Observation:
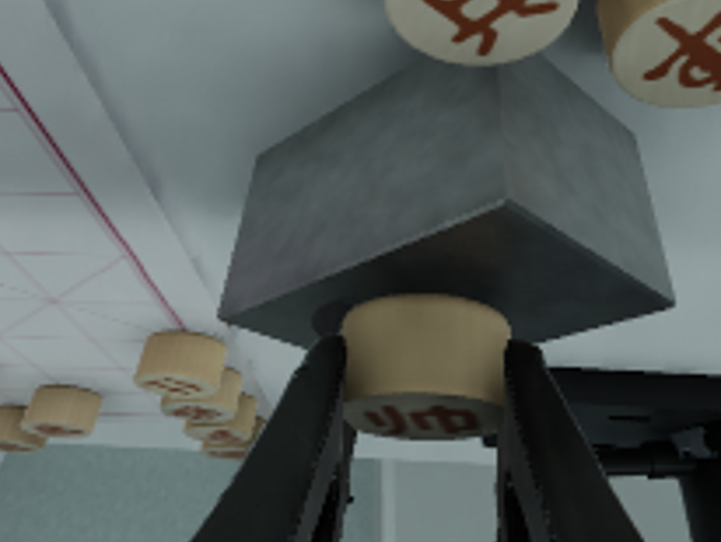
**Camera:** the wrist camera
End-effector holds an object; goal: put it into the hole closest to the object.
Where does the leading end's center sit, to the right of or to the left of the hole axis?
Right
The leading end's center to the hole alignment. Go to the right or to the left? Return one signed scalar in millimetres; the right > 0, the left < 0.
-4.5
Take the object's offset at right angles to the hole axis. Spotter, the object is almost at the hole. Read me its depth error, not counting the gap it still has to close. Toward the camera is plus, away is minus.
+13.7 mm
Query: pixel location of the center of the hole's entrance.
(397, 327)
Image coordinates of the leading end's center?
(426, 323)
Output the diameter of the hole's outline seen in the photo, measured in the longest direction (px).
174
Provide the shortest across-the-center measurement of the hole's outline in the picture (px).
63
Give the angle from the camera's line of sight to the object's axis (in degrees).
71
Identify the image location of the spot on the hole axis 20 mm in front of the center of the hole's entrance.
(389, 471)
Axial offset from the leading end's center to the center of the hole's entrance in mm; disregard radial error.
4.0 mm
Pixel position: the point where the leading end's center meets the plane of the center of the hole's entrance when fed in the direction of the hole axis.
(426, 295)
